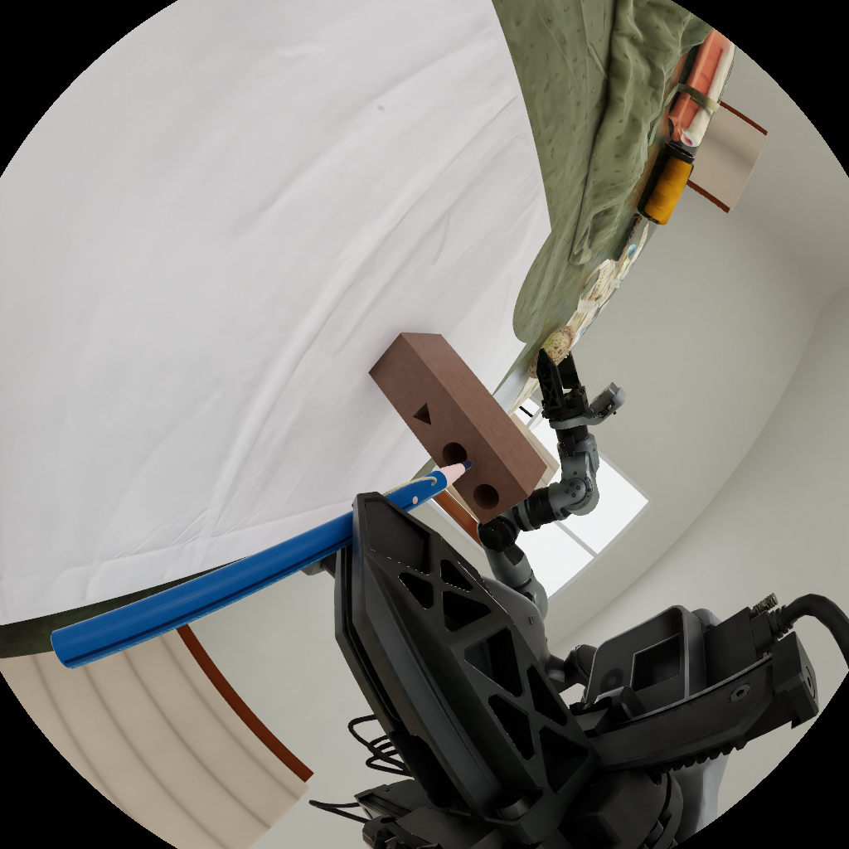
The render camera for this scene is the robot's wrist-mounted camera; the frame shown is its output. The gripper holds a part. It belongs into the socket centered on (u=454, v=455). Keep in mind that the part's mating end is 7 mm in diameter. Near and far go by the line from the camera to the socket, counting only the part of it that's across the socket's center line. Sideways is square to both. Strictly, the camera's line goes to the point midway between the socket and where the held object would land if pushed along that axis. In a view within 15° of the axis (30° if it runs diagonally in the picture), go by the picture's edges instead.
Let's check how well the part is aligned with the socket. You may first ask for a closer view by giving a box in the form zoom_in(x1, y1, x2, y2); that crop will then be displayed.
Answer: zoom_in(410, 410, 520, 520)
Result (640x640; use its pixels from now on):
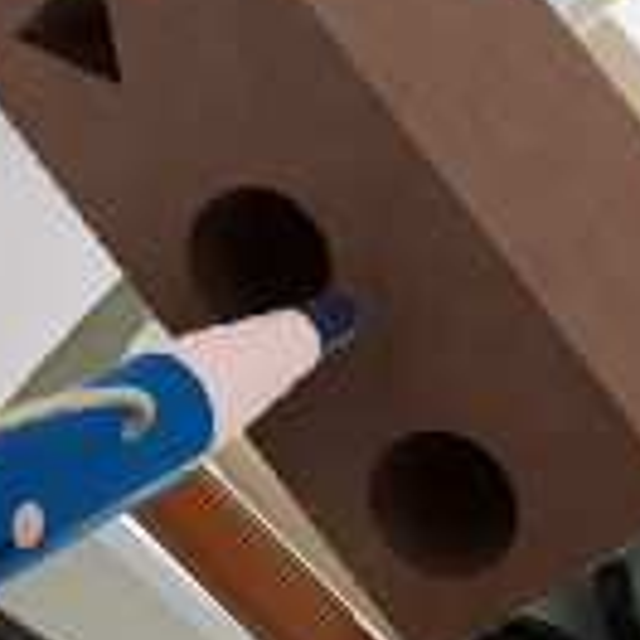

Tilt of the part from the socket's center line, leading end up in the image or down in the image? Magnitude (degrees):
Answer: 5° down

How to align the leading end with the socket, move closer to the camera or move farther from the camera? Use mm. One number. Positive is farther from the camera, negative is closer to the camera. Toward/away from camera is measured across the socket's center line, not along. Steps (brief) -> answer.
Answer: Leading end at [354, 305], socket at [257, 264]
Gap along the axis ≈ 1.1 mm
Pushed straight in, it lands at [361, 300]
Its miss has a component of 64.2 px closer to the camera
Scale that way ≈ 13.23 px/mm
Offset = 64.2 / 13.23 = 4.9 mm
So: 4.9

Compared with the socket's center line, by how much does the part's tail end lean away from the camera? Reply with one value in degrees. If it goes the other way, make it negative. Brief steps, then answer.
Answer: If it were straight, the part would be seen about 30° from end-on
It's seen about 34° from end-on
Its tail end leans 34 - 30 = 4° farther from the camera, so its leading end points closer to the camera
So: 4

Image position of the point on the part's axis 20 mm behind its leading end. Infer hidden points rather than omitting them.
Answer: [178, 402]

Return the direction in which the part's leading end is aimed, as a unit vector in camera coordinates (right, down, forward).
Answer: [0.60, -0.18, 0.78]

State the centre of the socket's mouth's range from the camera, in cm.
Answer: 13.1 cm

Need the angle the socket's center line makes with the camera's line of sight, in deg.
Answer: 31

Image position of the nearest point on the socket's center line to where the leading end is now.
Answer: [250, 268]
